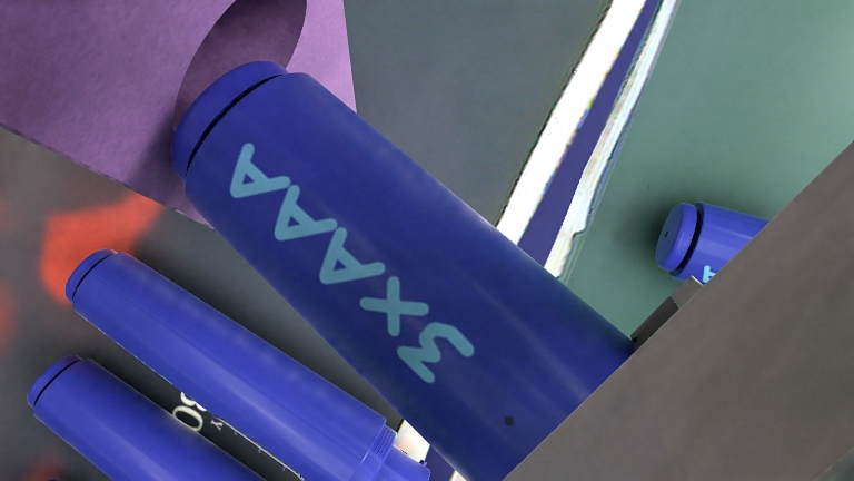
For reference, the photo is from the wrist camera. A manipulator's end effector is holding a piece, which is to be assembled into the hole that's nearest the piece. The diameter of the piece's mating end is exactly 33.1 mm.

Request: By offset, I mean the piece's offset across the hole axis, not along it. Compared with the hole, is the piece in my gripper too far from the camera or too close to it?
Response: It's too close to the camera.
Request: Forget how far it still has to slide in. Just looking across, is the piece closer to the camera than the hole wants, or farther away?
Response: closer
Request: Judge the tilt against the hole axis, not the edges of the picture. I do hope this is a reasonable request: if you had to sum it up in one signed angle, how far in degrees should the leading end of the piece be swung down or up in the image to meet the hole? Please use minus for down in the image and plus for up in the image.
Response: -7°
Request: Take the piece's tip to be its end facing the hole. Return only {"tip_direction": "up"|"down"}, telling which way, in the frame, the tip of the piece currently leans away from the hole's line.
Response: {"tip_direction": "up"}
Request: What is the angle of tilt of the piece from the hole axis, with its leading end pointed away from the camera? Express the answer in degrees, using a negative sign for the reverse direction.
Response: 5
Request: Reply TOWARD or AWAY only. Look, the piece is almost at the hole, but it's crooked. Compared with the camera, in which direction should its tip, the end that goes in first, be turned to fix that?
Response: TOWARD
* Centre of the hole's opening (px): (245, 66)
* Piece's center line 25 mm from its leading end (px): (321, 203)
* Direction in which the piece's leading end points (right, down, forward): [-0.74, -0.66, 0.08]
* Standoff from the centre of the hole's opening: 2.1 mm
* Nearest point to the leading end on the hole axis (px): (254, 73)
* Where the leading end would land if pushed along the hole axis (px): (214, 108)
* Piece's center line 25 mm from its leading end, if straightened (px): (334, 191)
